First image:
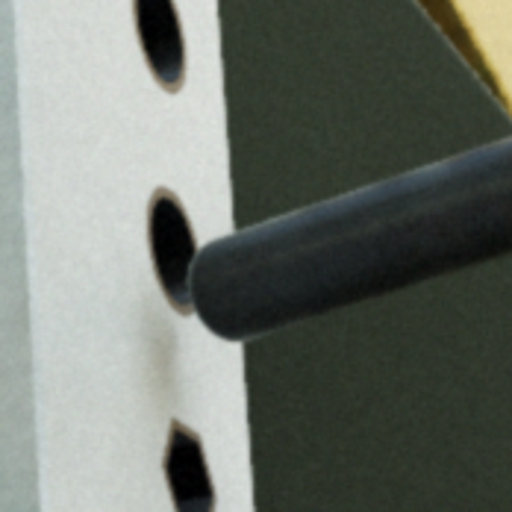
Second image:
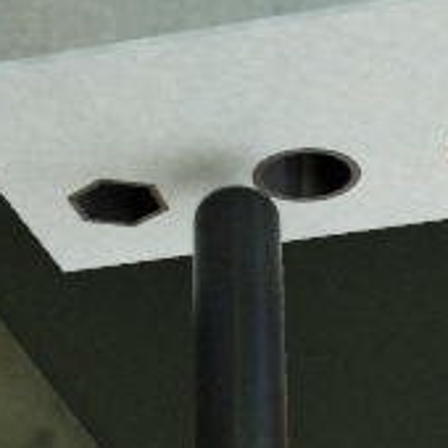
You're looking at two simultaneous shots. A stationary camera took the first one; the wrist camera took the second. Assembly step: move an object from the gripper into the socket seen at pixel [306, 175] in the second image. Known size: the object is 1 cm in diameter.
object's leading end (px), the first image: (205, 298)
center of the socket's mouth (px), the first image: (174, 251)
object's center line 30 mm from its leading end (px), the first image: (480, 206)
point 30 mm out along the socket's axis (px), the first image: (467, 187)
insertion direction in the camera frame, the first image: [-0.91, 0.19, 0.36]
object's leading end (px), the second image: (236, 202)
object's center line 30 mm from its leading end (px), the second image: (239, 424)
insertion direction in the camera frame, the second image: [-0.02, -0.92, 0.39]
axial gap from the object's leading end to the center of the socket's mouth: 4.9 mm
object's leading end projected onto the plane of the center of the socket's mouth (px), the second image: (236, 165)
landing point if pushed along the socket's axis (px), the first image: (158, 308)
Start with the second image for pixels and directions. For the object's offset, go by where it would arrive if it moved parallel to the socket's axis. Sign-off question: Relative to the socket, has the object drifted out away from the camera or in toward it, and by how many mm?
In toward the camera, 3.0 mm
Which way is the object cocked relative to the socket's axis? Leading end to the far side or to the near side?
far side
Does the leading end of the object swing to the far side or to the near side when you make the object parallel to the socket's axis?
near side
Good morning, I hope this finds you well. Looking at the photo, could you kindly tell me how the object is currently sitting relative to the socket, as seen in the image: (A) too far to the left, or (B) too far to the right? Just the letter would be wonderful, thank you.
A
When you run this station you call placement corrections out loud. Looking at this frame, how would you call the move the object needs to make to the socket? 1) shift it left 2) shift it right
2
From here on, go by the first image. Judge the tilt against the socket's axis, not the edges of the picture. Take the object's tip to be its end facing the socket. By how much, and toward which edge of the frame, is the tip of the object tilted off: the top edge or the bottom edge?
5.6° toward the bottom edge
